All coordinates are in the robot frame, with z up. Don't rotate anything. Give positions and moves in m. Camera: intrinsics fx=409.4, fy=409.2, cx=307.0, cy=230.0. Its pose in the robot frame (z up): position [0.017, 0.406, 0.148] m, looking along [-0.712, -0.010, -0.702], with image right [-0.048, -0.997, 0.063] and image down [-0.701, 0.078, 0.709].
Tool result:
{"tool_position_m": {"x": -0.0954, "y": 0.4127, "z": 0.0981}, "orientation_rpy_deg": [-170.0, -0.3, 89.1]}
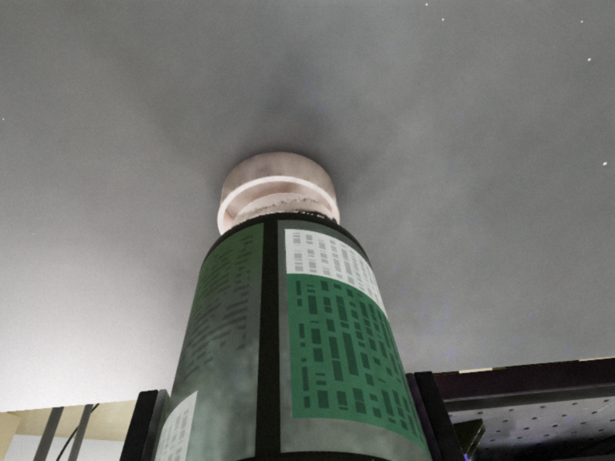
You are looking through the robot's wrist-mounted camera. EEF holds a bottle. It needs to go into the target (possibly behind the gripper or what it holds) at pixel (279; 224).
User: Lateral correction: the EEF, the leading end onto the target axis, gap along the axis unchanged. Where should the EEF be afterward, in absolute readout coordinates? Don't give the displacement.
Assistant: {"x": -0.0932, "y": 0.4148, "z": 0.0981}
